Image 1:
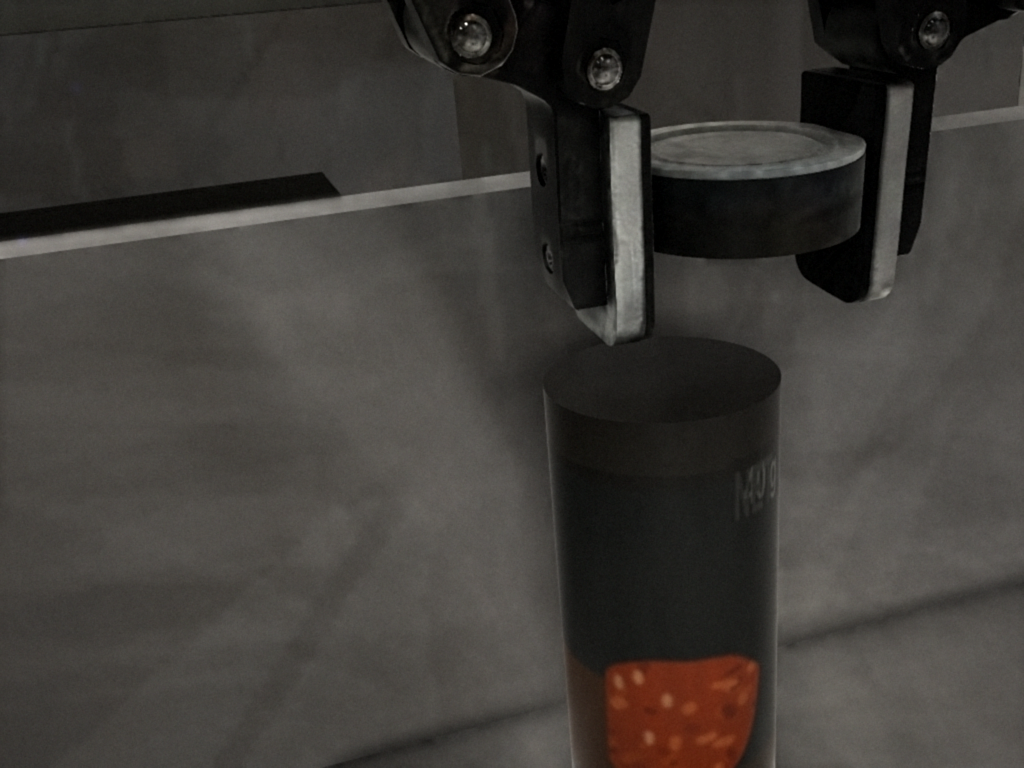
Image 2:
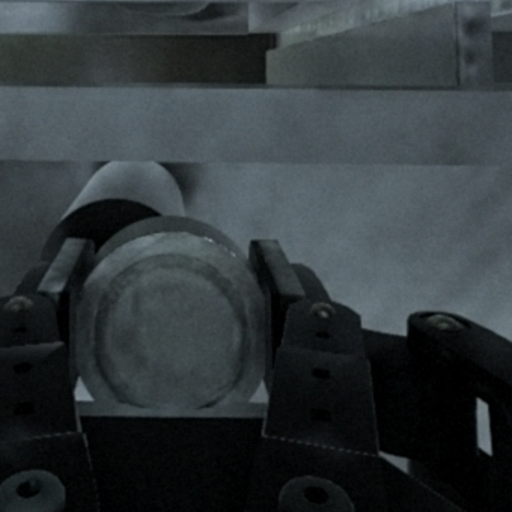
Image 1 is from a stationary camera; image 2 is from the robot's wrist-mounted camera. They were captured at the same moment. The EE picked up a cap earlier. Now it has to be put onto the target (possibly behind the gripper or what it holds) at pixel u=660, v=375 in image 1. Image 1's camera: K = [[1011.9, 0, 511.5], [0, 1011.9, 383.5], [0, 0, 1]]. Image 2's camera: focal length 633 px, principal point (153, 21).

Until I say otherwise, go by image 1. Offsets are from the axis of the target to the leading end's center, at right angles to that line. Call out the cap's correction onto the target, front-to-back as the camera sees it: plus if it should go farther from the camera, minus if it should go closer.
-7.1 mm

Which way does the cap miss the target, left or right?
right

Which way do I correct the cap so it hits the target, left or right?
left

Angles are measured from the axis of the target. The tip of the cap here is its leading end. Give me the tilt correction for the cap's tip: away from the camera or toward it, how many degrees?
Toward the camera, 2°

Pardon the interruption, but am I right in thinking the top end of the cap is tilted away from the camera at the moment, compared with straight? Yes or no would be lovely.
No
